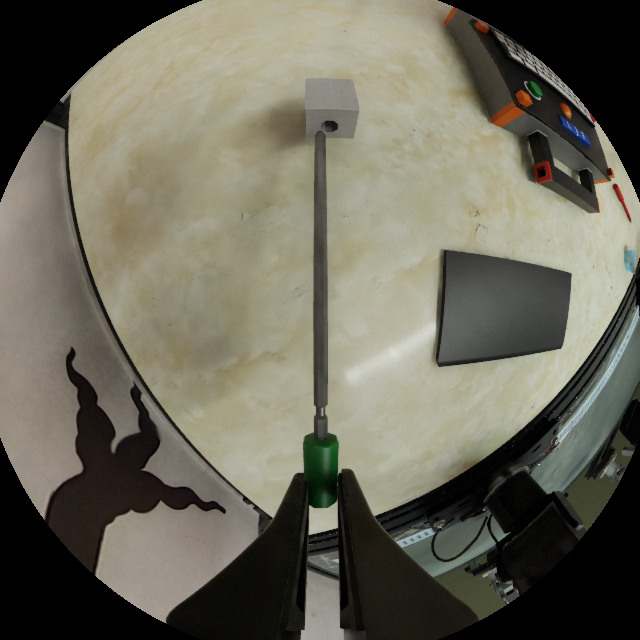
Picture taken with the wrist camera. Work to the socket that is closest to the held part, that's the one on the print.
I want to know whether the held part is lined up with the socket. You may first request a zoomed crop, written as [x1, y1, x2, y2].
[280, 100, 380, 200]
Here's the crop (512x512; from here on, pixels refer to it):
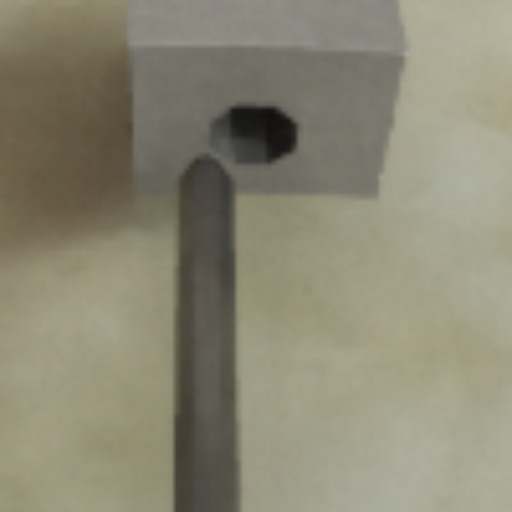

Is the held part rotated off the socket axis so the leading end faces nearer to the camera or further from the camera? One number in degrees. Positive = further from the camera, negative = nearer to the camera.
1

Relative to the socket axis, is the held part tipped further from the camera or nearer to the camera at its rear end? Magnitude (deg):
Nearer, 1°

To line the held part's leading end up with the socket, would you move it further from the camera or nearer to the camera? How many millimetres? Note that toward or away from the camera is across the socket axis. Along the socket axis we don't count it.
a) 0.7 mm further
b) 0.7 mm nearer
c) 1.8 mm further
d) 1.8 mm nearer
c

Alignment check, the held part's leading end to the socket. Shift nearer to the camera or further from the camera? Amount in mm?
Further, 1.8 mm

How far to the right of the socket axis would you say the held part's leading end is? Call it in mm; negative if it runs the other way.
-4.6

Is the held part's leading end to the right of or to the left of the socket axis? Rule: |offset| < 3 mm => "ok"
Left
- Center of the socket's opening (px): (253, 135)
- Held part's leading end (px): (205, 160)
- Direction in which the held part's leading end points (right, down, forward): [0.00, -1.00, 0.05]
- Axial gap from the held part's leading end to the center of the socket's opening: 5.7 mm
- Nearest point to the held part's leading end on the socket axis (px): (255, 171)
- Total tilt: 1°
